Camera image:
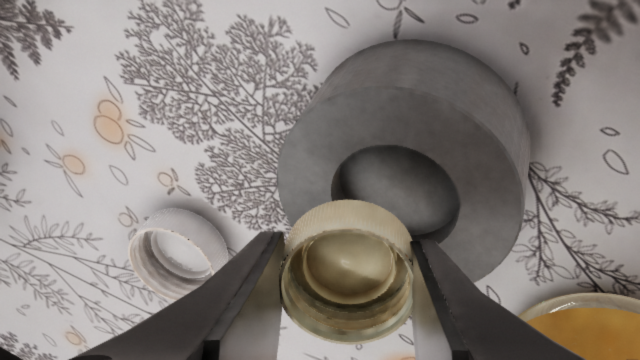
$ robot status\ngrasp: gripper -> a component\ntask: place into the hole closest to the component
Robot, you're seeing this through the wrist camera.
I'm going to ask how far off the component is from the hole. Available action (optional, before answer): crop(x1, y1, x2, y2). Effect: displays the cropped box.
crop(190, 20, 530, 360)
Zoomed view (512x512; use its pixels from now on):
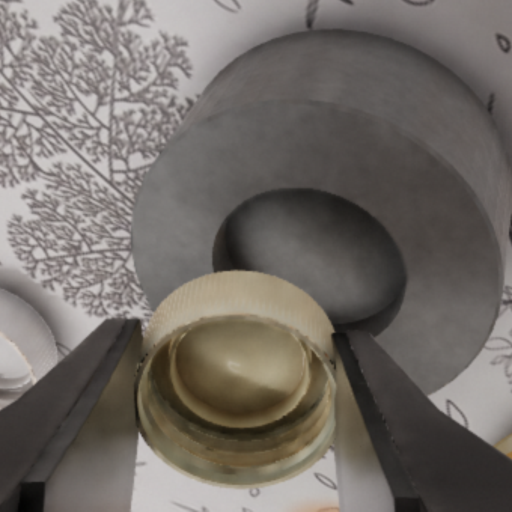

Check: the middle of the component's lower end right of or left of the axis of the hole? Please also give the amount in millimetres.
left, 5 mm

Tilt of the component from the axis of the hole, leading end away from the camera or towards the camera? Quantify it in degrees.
away, 11°

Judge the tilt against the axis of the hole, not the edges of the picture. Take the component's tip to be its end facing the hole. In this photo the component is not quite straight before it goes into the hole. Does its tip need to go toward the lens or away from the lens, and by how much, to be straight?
Toward the lens, 11°

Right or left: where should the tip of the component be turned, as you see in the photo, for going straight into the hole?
right

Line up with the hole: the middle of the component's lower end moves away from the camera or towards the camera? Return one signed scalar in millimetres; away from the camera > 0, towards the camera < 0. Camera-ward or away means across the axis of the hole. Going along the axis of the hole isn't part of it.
-5
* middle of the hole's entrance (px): (306, 273)
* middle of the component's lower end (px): (240, 355)
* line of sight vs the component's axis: 33°
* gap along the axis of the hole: 19 mm
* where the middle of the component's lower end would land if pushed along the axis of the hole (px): (270, 284)
